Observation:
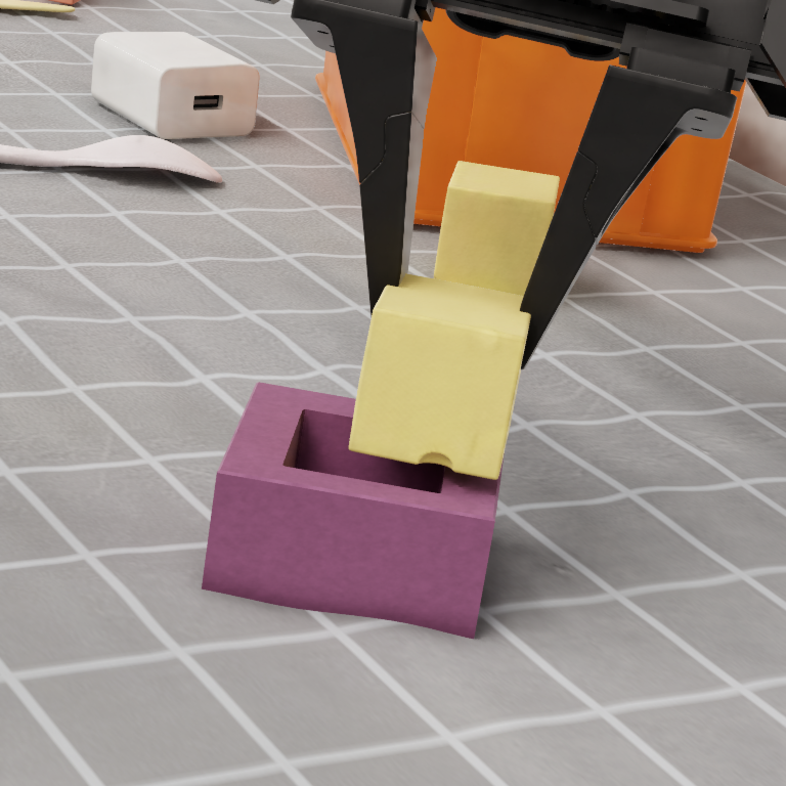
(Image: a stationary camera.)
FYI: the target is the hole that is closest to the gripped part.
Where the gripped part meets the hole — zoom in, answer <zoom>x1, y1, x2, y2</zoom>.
<zoom>290, 320, 730, 760</zoom>
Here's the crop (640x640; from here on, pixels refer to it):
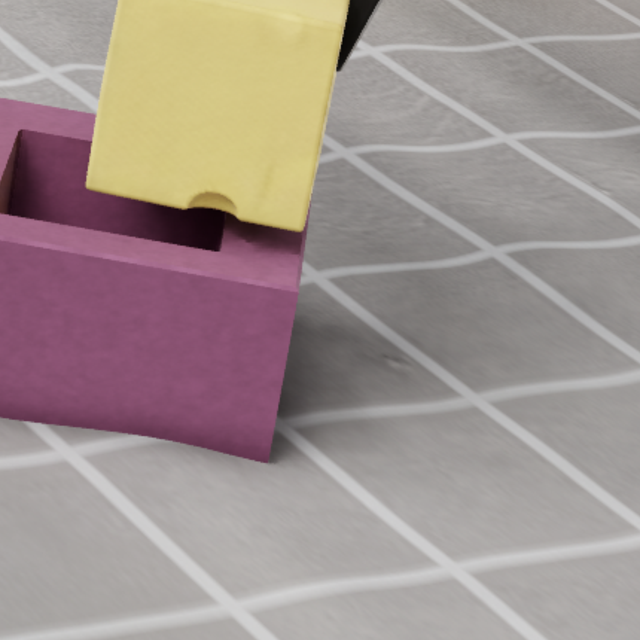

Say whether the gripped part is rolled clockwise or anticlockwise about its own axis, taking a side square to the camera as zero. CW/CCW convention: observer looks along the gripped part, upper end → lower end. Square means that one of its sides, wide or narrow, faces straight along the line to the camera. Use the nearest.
Clockwise

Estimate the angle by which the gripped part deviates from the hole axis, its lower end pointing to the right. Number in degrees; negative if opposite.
-1

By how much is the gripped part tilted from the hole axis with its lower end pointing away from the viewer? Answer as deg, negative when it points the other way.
-4

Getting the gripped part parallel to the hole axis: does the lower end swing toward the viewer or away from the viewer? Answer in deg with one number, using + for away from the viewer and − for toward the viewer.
4

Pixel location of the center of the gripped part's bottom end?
x=206, y=179

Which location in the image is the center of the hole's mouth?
x=116, y=188

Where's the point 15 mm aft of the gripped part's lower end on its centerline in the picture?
x=221, y=90

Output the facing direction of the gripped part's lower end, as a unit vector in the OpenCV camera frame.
[-0.16, 0.94, 0.29]

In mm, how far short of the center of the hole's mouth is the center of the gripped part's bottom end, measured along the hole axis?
3.9 mm
